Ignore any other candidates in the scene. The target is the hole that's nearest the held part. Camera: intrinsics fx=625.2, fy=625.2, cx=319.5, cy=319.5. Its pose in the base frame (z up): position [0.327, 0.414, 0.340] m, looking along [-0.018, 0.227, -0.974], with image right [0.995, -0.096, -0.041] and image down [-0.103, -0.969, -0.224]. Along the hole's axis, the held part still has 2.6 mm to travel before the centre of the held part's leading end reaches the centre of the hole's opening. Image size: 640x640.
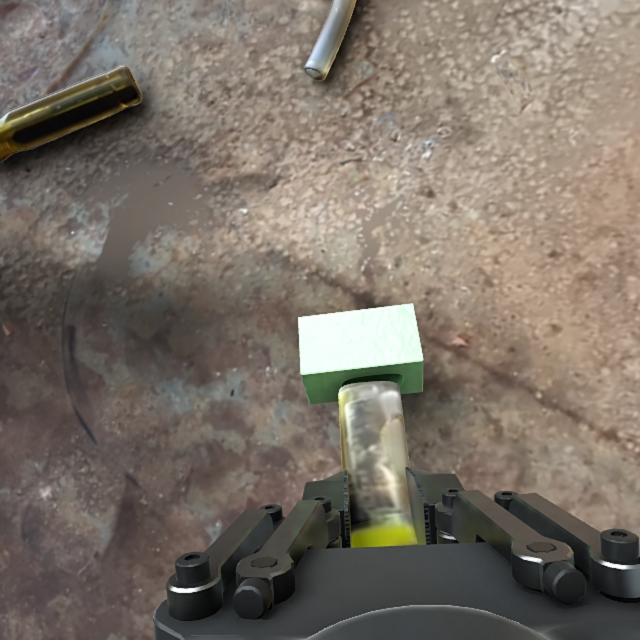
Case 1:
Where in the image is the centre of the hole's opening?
(372, 383)
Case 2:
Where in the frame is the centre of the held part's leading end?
(368, 389)
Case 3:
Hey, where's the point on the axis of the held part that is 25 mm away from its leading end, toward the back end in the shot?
(373, 442)
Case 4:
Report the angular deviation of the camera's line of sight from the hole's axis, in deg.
59°
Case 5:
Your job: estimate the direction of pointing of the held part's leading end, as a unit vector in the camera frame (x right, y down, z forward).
[-0.03, -0.72, 0.69]
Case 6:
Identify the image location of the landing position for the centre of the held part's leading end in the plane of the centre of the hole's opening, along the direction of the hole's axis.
(367, 383)
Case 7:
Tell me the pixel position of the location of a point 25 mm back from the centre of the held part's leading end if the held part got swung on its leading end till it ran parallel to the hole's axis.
(374, 446)
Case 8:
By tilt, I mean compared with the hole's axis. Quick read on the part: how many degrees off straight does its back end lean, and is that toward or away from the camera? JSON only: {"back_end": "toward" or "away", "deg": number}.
{"back_end": "toward", "deg": 7}
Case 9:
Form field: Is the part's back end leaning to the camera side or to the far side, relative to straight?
The back end leans 7° to the camera side.
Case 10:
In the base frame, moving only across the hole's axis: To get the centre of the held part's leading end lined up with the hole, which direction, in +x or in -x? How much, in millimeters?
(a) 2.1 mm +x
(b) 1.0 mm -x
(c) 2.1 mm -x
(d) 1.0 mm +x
a
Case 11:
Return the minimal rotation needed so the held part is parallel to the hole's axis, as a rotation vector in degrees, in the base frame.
[7, 0, 1]
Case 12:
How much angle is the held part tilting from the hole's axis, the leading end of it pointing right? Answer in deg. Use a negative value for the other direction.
1
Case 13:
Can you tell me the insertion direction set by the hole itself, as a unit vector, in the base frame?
[0.02, 0.91, -0.41]
